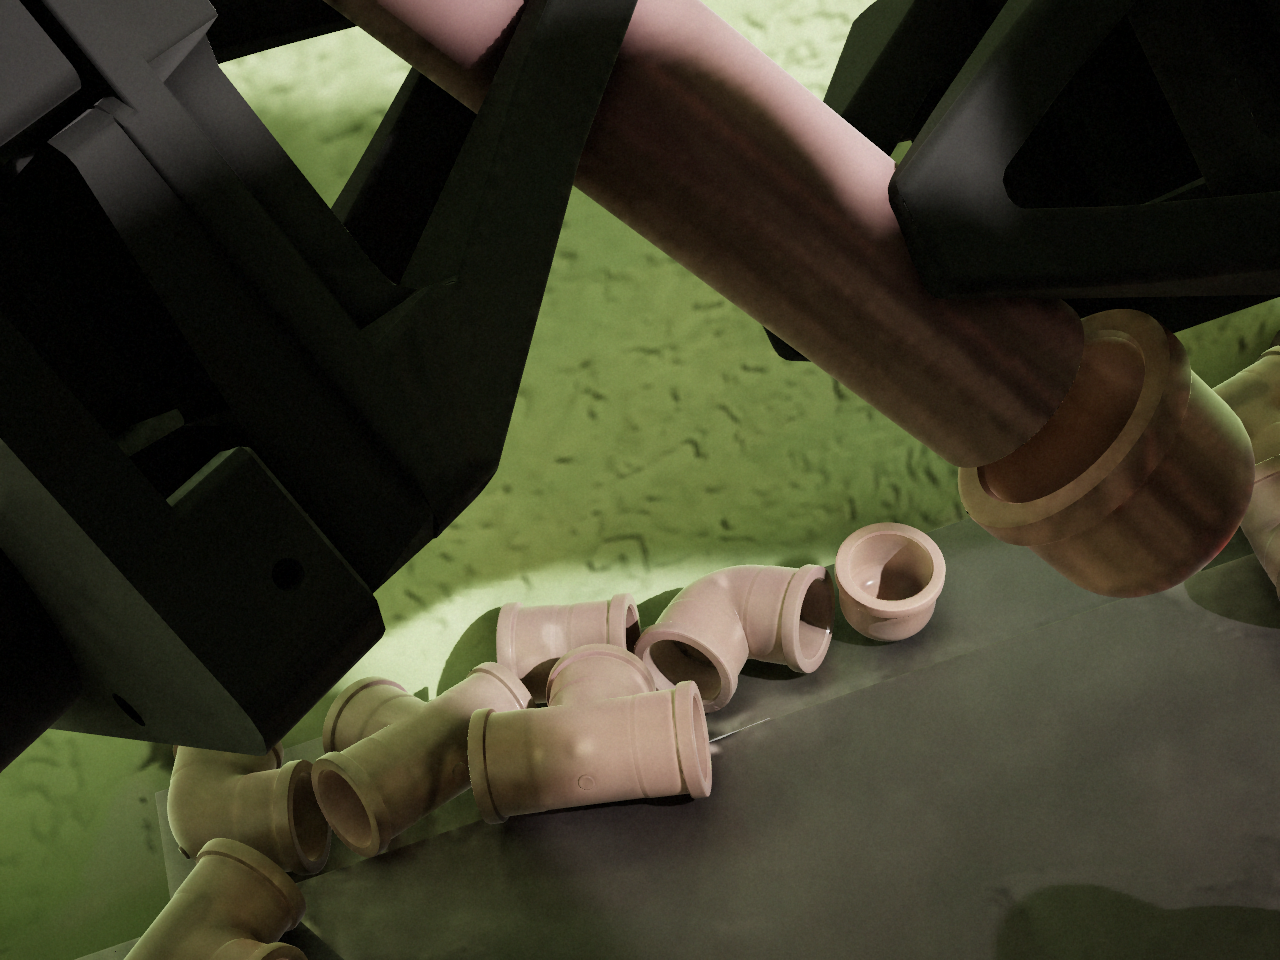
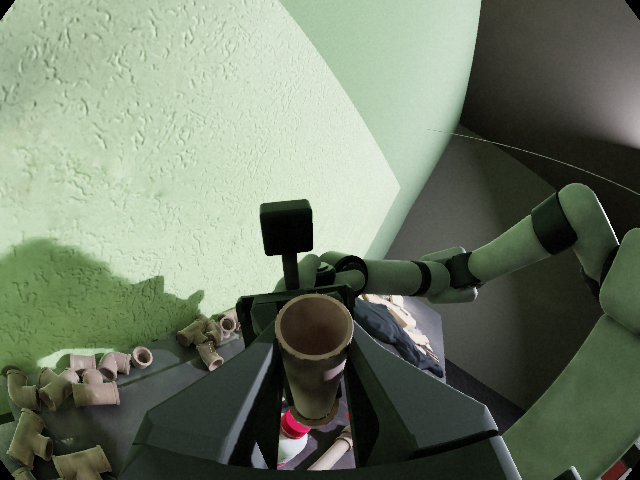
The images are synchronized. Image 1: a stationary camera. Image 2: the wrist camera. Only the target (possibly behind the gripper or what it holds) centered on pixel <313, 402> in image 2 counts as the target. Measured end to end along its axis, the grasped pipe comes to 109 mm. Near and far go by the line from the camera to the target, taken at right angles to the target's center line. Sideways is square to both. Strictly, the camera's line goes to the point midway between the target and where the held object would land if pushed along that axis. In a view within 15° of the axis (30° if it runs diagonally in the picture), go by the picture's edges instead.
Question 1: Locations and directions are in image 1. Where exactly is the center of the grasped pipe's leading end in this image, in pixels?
[1007, 384]
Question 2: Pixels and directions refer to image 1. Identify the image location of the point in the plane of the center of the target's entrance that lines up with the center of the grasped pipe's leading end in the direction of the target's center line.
[1055, 426]
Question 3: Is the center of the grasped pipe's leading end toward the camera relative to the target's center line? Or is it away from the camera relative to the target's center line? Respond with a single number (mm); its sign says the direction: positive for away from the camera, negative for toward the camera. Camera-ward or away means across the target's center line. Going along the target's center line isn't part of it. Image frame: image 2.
-1.9
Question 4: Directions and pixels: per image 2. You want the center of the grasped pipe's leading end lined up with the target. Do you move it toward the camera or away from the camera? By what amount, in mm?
Away, 1.9 mm
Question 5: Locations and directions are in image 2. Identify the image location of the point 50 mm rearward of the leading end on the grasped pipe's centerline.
[314, 379]
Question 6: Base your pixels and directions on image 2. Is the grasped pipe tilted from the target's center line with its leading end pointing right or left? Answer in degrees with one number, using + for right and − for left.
-0.5
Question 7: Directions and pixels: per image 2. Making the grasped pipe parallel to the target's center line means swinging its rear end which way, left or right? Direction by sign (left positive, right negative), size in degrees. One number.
0.5
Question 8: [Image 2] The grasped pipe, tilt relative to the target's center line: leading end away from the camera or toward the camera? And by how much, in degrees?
Away, 3.4°
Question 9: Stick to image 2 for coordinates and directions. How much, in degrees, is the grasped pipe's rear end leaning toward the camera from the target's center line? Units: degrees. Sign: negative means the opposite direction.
3.4
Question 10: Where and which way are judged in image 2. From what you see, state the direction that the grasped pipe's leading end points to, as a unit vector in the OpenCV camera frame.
[-0.02, 0.74, 0.67]
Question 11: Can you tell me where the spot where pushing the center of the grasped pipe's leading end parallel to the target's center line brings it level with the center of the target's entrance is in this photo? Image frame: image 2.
[314, 405]
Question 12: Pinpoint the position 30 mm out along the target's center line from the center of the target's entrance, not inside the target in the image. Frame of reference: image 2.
[312, 389]
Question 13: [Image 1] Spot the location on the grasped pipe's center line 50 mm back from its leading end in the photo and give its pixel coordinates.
[733, 169]
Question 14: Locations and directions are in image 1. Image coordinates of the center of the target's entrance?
[1058, 415]
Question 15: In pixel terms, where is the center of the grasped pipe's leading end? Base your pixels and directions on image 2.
[314, 401]
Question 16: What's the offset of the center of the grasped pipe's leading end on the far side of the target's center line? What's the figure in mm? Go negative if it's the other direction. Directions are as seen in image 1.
-1.5
